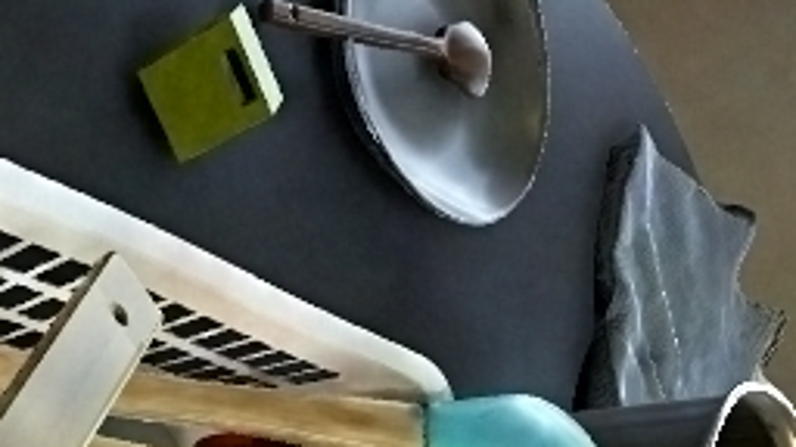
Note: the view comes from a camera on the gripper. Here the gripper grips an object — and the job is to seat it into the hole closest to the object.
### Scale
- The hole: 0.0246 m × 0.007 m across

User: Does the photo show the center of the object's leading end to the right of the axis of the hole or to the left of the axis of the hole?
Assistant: right

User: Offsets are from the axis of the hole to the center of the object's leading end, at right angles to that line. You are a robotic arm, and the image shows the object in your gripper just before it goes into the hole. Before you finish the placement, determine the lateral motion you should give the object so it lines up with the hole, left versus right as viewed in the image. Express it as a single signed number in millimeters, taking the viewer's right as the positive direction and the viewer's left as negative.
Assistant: -9.1 mm

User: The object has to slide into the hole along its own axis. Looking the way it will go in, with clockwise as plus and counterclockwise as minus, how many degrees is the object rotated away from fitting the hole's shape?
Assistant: -8°

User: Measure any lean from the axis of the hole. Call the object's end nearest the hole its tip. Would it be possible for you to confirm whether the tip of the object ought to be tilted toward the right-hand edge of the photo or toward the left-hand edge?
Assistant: It ought to be tilted toward the left-hand edge.

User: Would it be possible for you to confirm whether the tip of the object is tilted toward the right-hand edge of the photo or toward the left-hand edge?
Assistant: It is tilted toward the right-hand edge.

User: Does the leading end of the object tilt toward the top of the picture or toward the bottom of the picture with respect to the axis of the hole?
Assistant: up

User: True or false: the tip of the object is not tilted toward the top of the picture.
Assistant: False

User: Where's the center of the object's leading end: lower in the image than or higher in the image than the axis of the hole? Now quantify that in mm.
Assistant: lower, 6.0 mm

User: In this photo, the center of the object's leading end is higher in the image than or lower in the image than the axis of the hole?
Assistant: lower

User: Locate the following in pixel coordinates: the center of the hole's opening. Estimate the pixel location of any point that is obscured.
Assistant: (237, 77)

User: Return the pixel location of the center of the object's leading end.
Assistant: (132, 287)

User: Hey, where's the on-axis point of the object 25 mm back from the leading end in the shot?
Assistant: (102, 330)

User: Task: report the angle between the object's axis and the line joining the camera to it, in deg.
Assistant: 29°

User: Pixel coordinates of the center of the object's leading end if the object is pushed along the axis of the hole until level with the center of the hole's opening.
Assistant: (256, 95)
